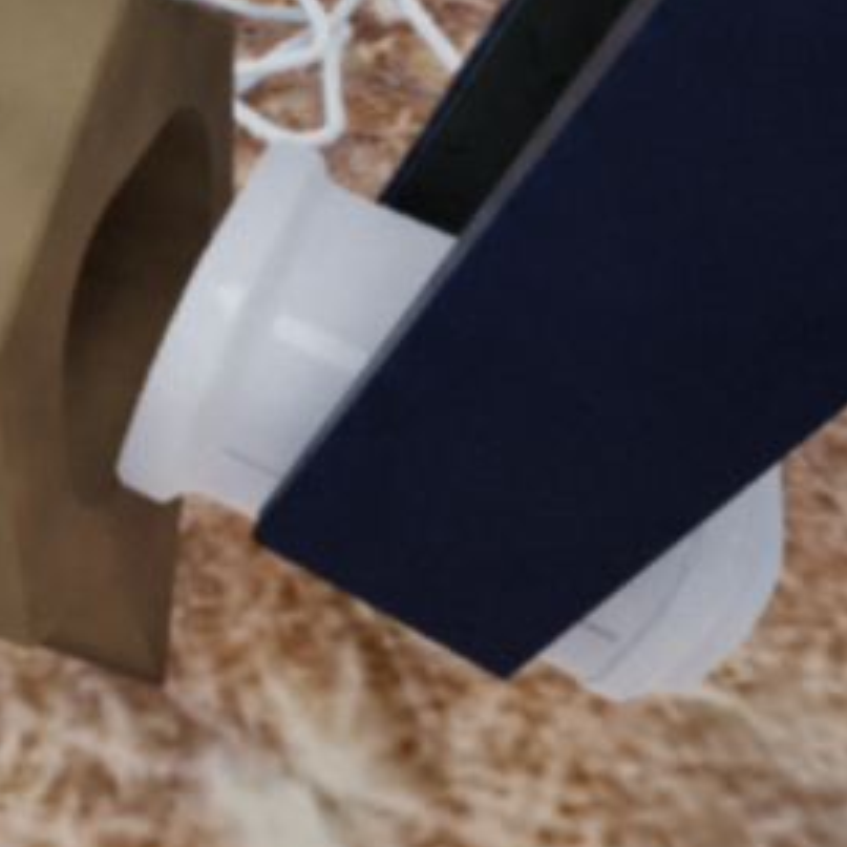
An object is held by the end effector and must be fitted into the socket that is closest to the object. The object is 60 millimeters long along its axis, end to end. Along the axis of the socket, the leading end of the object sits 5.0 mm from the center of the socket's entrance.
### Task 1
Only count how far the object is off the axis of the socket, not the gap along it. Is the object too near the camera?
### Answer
No
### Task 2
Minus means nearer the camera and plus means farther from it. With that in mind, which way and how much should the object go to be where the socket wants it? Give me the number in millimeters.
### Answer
-4 mm
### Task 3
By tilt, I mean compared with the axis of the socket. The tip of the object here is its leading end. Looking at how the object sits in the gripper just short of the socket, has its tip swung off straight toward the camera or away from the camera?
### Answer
Its tip has swung 10° toward the camera.
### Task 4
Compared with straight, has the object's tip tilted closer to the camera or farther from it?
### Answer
Closer to the camera.
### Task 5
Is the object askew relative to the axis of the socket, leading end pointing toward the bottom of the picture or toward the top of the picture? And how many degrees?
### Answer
Up, 13°
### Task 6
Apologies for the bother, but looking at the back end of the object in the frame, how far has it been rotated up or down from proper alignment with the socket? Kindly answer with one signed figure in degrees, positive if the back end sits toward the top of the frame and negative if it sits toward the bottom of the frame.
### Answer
-13°
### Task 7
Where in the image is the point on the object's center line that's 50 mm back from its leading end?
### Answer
(633, 501)
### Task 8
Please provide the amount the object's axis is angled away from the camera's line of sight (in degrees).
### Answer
85°
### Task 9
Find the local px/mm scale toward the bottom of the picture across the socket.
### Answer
8.8
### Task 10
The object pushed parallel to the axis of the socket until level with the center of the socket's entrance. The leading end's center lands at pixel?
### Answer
(158, 293)
